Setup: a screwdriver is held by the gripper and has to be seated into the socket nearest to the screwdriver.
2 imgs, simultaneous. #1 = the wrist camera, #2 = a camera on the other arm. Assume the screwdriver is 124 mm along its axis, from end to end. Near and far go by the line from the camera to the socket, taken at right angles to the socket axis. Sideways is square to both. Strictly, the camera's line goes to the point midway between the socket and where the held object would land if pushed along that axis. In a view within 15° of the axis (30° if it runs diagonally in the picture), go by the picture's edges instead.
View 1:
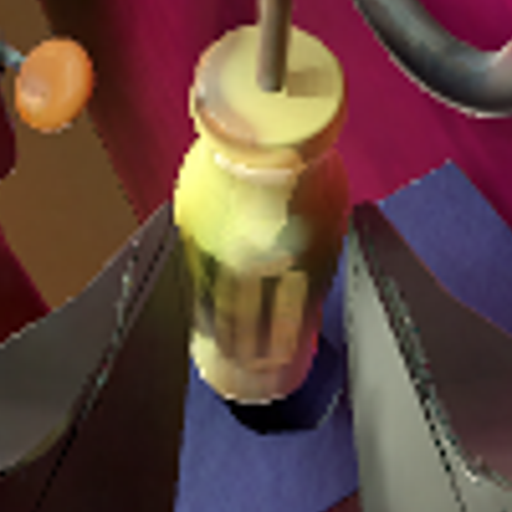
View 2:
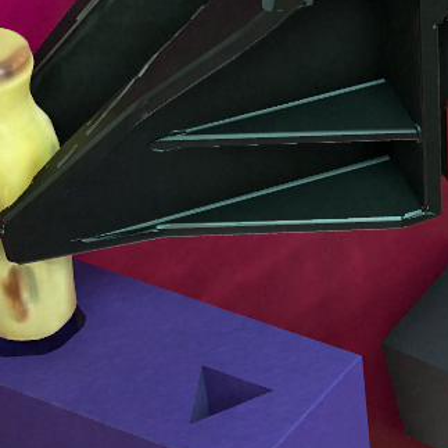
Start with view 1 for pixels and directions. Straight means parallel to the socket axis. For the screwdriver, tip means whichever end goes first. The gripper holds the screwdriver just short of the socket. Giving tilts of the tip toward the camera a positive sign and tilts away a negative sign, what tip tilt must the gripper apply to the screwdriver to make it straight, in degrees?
+4°

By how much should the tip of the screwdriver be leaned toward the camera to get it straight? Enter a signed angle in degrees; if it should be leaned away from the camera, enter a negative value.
4°

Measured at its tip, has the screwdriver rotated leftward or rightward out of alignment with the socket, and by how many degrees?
Rightward, 7°

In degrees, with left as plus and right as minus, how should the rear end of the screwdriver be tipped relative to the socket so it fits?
-7°

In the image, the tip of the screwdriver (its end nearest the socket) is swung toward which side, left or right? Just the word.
right

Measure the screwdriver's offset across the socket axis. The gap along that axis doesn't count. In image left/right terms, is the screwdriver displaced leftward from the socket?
Yes
